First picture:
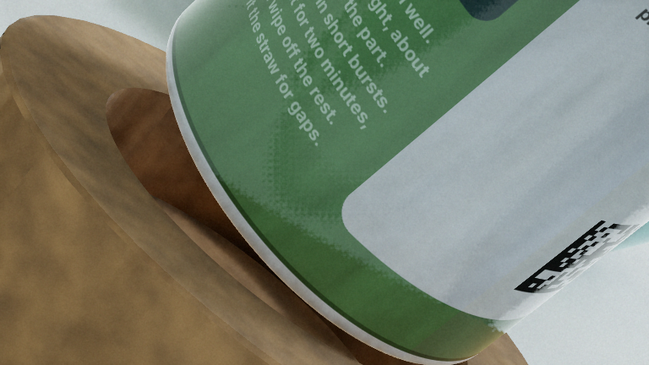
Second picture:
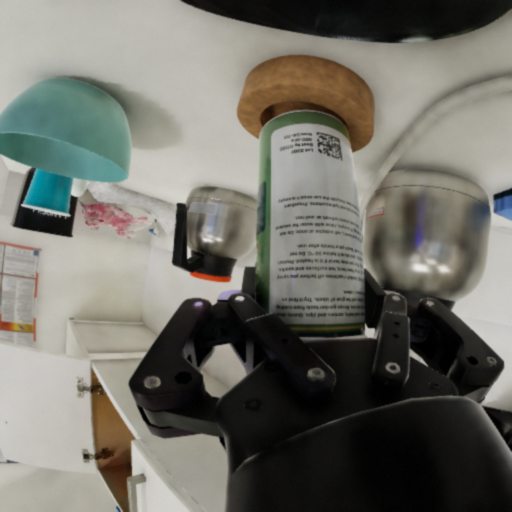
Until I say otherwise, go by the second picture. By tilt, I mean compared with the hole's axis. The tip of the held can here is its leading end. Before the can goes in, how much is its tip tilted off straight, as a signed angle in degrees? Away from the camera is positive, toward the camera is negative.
+10°
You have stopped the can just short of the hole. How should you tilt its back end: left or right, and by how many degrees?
Left, 10°
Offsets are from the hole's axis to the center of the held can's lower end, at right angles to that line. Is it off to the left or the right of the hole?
right
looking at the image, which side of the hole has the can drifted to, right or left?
right
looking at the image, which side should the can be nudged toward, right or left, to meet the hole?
left
